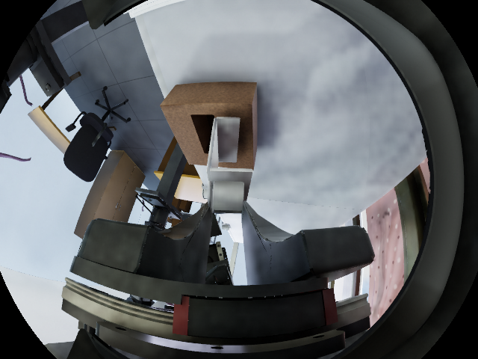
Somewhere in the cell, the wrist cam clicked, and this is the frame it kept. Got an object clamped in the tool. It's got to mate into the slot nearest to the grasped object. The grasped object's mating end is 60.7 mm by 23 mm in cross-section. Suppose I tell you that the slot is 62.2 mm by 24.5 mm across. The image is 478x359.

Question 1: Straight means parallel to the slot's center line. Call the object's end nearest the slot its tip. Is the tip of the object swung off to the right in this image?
No.
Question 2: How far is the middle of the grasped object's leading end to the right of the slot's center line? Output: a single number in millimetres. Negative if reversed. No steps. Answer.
19.5
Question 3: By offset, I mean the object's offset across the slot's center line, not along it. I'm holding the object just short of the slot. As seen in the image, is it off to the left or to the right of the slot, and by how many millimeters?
To the right, 19.5 mm
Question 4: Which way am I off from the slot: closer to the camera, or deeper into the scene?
Closer to the camera.
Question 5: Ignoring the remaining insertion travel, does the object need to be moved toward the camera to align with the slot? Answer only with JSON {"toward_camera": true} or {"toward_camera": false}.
{"toward_camera": false}
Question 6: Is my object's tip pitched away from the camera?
Yes.
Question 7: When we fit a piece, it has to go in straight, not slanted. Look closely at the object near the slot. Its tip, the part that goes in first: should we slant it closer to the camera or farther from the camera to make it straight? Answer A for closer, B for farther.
A
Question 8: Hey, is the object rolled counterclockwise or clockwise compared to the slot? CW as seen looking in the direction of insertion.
clockwise
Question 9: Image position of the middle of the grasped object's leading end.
[226, 141]
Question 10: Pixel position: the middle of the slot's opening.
[208, 136]
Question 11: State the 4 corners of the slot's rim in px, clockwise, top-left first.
[190, 114], [213, 114], [223, 155], [204, 153]
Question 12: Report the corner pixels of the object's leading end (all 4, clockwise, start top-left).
[213, 116], [240, 117], [236, 160], [216, 160]
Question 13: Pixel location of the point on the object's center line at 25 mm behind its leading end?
[225, 160]
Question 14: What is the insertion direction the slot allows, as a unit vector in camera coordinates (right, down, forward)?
[0.17, -0.86, 0.48]
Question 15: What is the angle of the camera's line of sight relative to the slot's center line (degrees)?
51
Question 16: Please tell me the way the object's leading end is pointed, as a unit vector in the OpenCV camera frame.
[-0.01, -0.83, 0.56]
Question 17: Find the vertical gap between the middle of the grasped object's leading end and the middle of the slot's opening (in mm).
8.3
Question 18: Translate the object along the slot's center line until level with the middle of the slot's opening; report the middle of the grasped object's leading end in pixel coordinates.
[228, 135]
